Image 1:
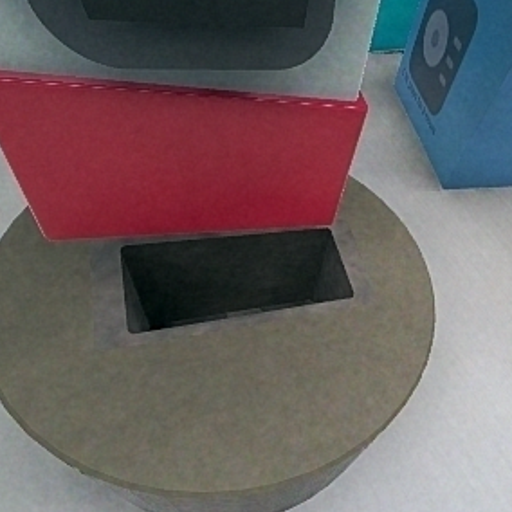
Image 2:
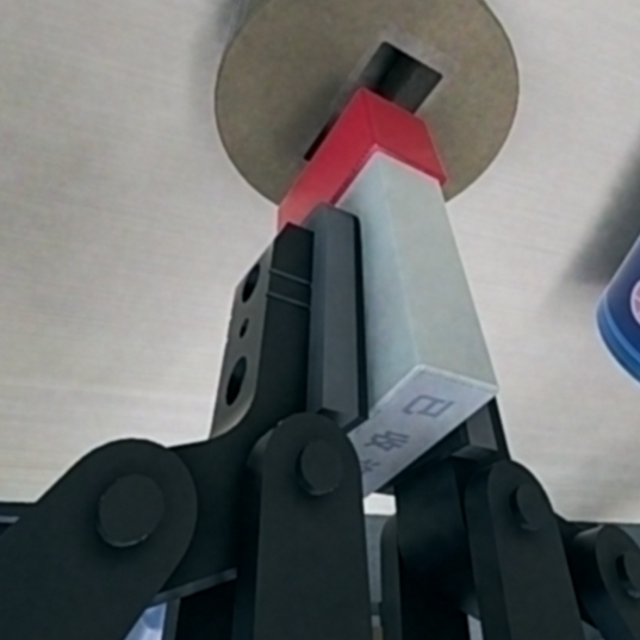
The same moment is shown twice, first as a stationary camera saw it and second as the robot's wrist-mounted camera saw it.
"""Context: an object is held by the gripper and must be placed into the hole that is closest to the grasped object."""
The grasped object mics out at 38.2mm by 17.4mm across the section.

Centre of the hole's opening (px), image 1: [244, 273]
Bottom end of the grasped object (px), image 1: [201, 189]
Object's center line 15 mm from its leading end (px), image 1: [196, 101]
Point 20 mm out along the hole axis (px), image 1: [244, 196]
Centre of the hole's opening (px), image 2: [370, 118]
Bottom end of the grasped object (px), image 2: [348, 167]
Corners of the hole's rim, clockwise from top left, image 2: [383, 39], [444, 75], [358, 183], [301, 158]
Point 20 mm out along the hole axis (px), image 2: [378, 166]
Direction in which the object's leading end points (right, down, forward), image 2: [-0.11, -0.61, 0.79]
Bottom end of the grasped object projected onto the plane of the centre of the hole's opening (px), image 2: [343, 127]
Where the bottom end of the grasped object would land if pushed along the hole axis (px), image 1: [208, 256]
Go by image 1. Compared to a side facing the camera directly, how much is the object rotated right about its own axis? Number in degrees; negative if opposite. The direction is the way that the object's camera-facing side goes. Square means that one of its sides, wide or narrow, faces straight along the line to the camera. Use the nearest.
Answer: +6
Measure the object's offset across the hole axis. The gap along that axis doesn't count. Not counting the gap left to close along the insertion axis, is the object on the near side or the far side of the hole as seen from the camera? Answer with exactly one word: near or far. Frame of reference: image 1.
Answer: far
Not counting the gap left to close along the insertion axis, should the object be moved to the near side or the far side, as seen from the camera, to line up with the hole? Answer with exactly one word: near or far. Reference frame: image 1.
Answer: near
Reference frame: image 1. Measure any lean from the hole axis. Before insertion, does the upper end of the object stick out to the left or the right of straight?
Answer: right
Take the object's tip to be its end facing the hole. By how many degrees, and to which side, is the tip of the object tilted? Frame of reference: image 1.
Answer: 2° to the left
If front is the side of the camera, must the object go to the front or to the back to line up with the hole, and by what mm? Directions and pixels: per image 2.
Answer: To the front, 1.3 mm.
